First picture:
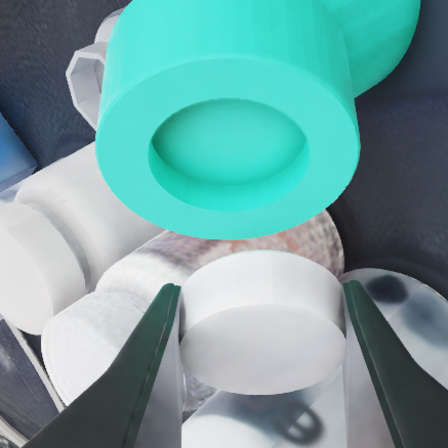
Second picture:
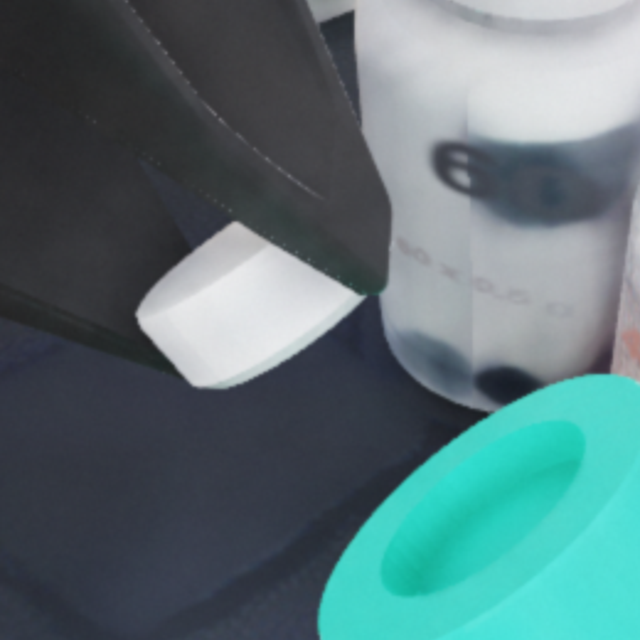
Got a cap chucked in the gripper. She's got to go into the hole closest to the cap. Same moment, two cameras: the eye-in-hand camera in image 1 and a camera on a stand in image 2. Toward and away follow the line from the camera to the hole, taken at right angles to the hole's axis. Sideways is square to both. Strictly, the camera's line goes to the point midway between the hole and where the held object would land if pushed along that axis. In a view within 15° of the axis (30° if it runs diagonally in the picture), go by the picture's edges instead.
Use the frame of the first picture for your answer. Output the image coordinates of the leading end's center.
(261, 295)

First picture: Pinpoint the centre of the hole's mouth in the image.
(229, 158)

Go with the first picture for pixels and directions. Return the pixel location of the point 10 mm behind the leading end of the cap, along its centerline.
(262, 348)

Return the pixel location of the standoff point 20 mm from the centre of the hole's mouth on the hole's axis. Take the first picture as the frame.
(230, 243)

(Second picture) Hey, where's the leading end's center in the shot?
(300, 318)

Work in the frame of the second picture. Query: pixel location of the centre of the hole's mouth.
(482, 503)

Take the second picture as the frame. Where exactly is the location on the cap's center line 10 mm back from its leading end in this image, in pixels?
(243, 248)

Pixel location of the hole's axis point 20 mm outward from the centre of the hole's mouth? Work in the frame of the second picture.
(379, 379)

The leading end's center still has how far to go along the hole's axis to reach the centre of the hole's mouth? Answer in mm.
29.9 mm

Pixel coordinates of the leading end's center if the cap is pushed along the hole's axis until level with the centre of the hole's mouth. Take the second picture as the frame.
(457, 505)

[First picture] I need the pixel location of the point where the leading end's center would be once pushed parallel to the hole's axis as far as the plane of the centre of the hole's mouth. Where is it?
(255, 164)

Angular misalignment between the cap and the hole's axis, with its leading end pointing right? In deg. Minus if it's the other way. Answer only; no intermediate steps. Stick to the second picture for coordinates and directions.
-1

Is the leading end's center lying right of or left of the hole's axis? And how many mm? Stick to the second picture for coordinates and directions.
Left, 2.5 mm

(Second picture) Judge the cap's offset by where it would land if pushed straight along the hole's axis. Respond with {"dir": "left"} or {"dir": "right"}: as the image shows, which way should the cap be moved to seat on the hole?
{"dir": "right"}

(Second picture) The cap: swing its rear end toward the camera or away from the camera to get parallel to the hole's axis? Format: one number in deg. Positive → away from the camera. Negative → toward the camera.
1

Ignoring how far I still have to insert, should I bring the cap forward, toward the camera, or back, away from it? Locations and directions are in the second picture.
I should bring it forward.
